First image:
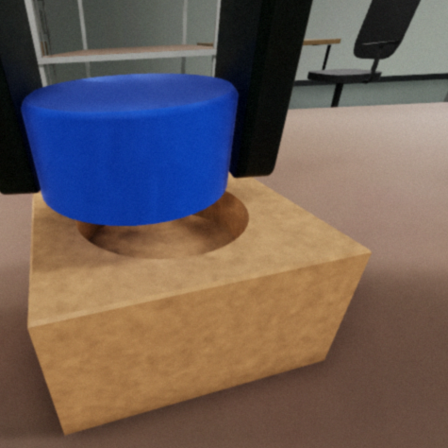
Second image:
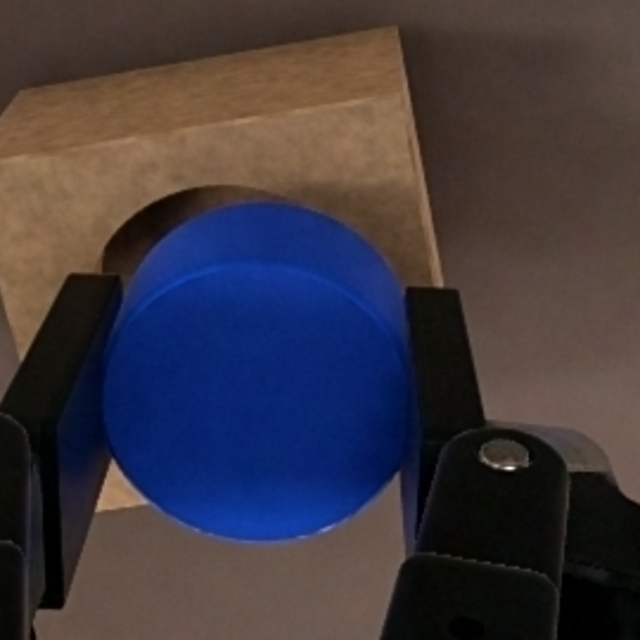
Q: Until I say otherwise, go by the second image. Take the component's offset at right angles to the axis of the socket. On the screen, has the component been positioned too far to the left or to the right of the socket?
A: It has been positioned too far to the right.
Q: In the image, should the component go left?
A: Yes
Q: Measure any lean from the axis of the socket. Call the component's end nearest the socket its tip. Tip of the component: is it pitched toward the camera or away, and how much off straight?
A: Away, 2°
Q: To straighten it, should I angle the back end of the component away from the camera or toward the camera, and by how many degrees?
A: Away from the camera, 2 degrees
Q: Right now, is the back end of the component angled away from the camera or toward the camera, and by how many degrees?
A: Toward the camera, 2 degrees
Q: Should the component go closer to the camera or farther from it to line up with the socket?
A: Farther
